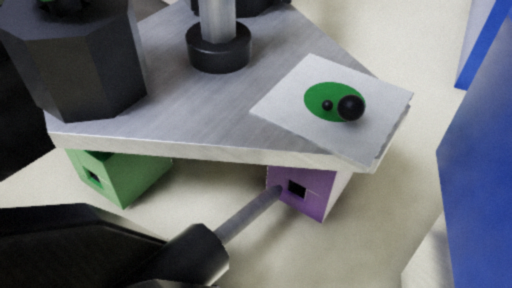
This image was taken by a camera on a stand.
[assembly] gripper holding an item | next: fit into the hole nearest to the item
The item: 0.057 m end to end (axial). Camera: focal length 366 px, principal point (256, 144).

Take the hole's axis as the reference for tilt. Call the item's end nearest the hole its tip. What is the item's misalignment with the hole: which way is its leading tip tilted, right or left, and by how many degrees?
Right, 9 degrees
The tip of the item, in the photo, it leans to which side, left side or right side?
right
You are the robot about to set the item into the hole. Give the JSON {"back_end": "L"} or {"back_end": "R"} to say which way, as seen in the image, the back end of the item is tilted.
{"back_end": "L"}
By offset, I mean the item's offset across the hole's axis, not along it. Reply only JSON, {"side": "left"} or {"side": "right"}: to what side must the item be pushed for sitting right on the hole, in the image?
{"side": "right"}
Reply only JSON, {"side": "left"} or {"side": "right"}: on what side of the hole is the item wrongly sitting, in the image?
{"side": "left"}
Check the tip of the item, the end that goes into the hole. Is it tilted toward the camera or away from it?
Away from it
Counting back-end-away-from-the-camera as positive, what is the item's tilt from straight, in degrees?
-4 degrees
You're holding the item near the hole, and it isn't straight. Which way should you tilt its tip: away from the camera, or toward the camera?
toward
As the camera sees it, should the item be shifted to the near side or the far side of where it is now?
the far side
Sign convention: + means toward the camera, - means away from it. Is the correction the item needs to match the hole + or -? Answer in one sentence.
The correction is -.
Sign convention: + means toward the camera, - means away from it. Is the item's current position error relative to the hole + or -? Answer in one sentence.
The error is +.
